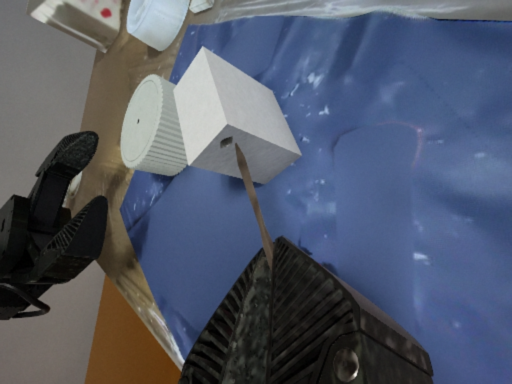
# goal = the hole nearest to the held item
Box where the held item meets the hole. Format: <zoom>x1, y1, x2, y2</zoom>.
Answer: <zoom>190, 80, 290, 180</zoom>
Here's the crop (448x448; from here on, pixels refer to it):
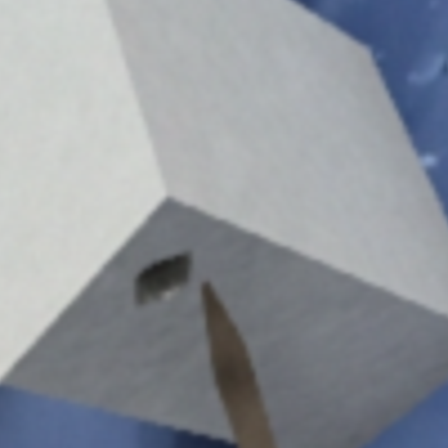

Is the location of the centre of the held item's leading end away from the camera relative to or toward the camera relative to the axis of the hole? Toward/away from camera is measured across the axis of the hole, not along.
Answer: toward

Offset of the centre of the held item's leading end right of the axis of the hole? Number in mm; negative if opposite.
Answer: 4.0

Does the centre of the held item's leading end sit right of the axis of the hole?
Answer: yes
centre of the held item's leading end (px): (205, 284)
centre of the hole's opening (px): (163, 279)
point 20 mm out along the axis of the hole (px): (209, 432)
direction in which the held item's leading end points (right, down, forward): [-0.28, -0.84, 0.47]
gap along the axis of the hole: 4.4 mm
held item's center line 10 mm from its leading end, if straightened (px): (229, 360)
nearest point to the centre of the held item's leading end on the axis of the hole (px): (173, 311)
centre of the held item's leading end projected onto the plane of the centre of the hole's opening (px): (194, 252)
